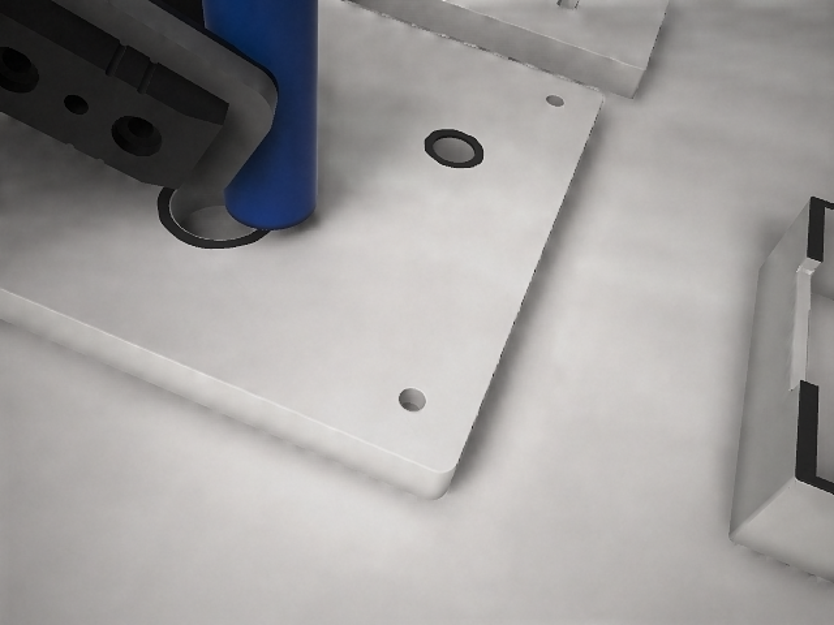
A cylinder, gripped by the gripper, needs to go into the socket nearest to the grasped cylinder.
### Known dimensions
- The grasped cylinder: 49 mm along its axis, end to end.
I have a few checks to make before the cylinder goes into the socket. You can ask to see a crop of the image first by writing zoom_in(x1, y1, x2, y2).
zoom_in(70, 0, 510, 440)
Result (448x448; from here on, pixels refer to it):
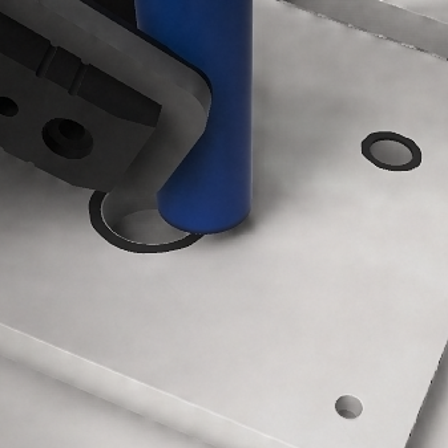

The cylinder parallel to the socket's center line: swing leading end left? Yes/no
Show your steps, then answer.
Leading end at (205, 204)
30 mm back along its center line: (196, 47)
If it were straight, that would be at (208, 50)
The difference has a component of 12.0 px left
At about 7.07 px/mm, that's 12.0 / 7.07 = 1.7 mm
Its upper end leans asin(1.7 / 30) = 3° that way, so its leading end points right
Final answer: Yes

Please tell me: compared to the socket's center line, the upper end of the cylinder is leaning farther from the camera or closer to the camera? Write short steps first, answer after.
Leading end at (205, 204)
30 mm back along its center line: (196, 47)
If it were straight, that would be at (208, 50)
The difference has a component of 3.1 px farther from the camera
At about 3.9 px/mm, that's 3.1 / 3.9 = 0.8 mm
Its upper end leans asin(0.8 / 30) = 2° that way, so its leading end points closer to the camera
Final answer: Farther

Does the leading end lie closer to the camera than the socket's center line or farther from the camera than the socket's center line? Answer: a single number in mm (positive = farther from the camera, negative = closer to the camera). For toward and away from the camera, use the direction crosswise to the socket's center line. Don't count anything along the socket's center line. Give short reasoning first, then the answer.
Leading end at (205, 204), socket at (153, 208)
Gap along the axis ≈ 2.6 mm
Pushed straight in, it lands at (204, 215)
Its miss has a component of 6.1 px closer to the camera
Scale that way ≈ 3.95 px/mm
Offset = 6.1 / 3.95 = 1.5 mm
Final answer: -1.5

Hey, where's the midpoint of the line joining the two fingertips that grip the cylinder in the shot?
(149, 77)

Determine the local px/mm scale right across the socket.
5.9

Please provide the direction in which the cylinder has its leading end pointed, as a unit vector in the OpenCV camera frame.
[-0.10, 0.66, 0.75]

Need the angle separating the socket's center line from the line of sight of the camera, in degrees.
47°
